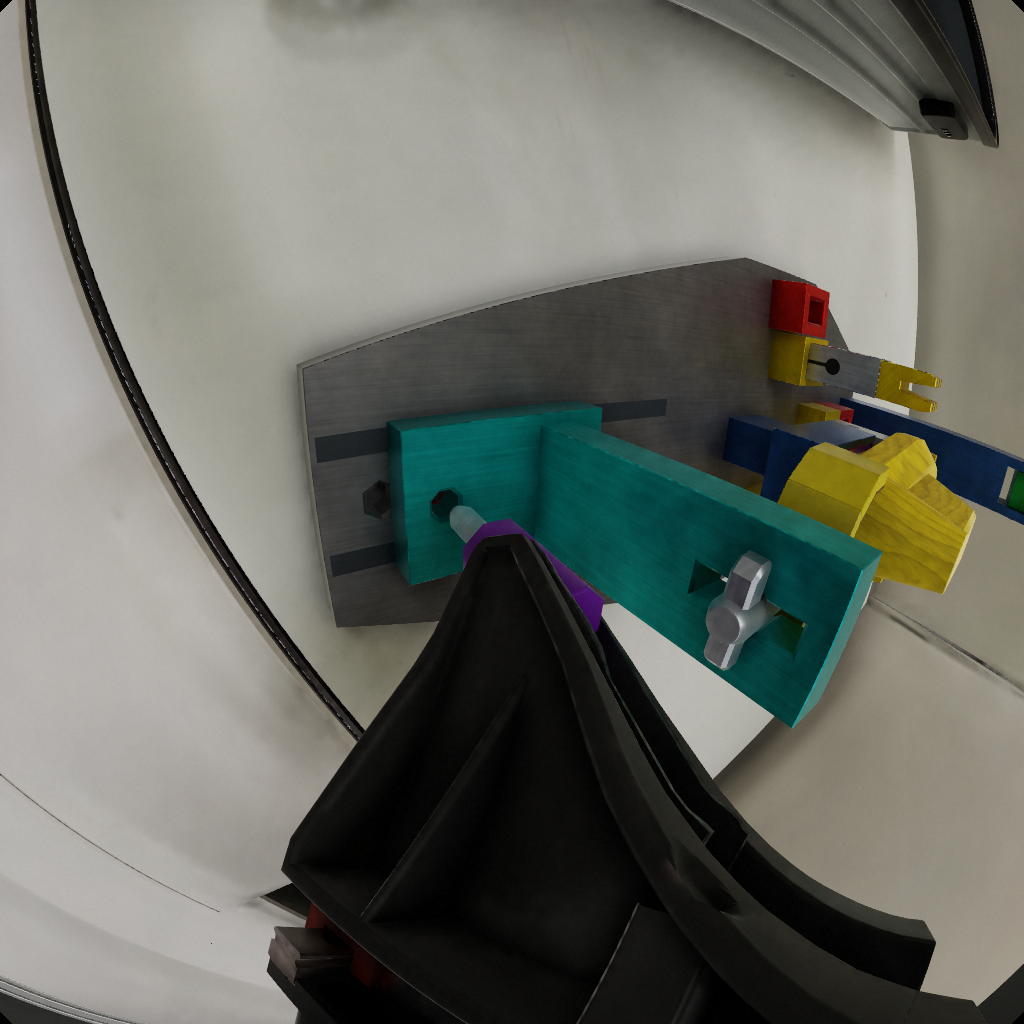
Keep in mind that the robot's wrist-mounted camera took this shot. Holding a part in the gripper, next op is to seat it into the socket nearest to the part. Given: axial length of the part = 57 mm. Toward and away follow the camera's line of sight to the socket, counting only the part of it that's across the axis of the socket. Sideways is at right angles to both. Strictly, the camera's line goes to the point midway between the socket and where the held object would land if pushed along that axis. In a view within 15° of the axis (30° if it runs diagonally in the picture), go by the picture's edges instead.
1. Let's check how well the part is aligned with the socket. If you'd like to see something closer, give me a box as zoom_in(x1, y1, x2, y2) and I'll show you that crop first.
zoom_in(390, 450, 500, 560)
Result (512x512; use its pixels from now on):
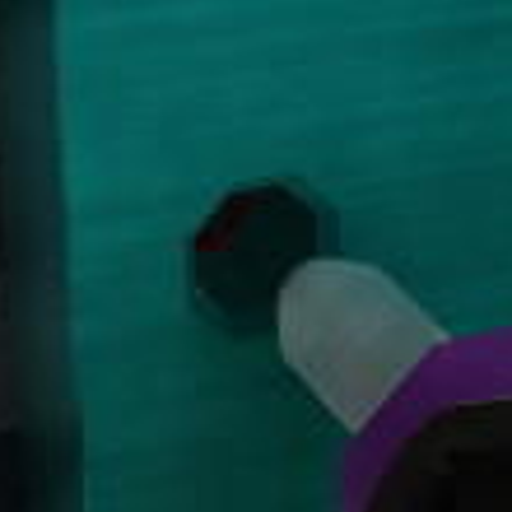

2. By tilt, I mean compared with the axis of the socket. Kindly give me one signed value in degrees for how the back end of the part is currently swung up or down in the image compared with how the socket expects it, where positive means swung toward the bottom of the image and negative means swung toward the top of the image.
+3.4°

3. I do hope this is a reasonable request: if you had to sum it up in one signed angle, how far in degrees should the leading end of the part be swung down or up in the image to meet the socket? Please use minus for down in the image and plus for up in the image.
-3.4°

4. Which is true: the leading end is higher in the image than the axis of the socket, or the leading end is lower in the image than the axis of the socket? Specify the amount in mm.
0 mm

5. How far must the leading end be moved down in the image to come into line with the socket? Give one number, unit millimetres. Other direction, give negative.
0

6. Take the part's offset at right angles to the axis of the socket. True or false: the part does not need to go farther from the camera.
False

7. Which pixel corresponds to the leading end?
(313, 295)

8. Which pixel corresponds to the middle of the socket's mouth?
(263, 256)

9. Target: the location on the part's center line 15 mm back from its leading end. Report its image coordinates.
(418, 403)

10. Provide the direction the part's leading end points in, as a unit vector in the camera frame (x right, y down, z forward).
[-0.49, -0.41, 0.77]

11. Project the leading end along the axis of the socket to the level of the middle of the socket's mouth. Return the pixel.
(233, 228)

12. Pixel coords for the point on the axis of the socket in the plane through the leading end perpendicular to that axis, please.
(344, 324)
